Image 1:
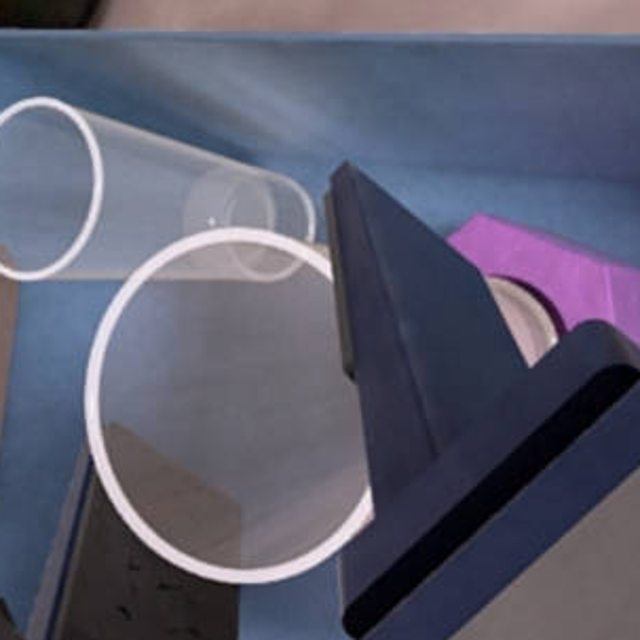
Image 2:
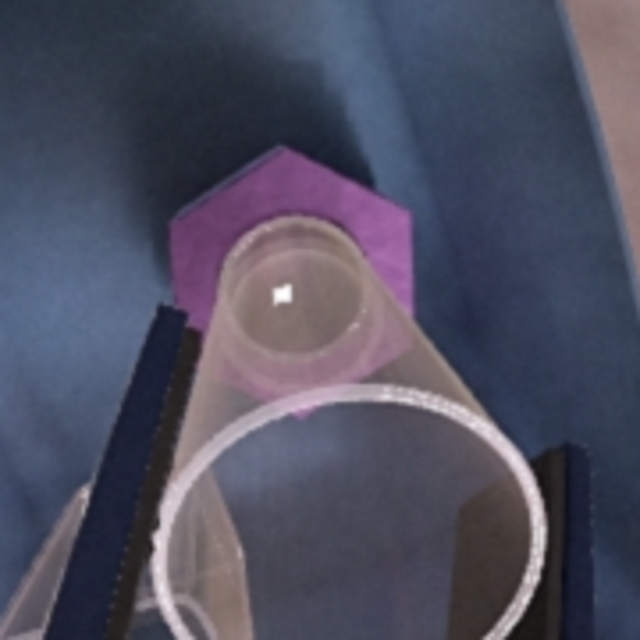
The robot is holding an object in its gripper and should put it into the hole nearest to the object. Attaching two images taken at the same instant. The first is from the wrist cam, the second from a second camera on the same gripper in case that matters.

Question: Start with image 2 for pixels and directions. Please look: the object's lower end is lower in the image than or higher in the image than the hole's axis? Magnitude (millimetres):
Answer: 0 mm
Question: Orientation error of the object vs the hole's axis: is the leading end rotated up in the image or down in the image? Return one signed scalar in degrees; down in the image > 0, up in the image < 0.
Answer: -7
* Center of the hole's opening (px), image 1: [493, 357]
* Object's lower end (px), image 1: [482, 357]
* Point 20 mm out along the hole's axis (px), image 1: [451, 357]
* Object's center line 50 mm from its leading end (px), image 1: [392, 373]
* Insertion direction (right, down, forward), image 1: [0.47, 0.09, 0.88]
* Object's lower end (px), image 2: [295, 289]
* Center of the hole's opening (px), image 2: [294, 286]
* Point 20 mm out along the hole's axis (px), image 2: [299, 303]
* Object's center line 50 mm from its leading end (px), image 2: [314, 378]
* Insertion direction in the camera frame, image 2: [-0.09, -0.25, 0.96]
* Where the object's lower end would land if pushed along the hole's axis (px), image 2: [294, 285]
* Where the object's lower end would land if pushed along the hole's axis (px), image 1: [492, 357]
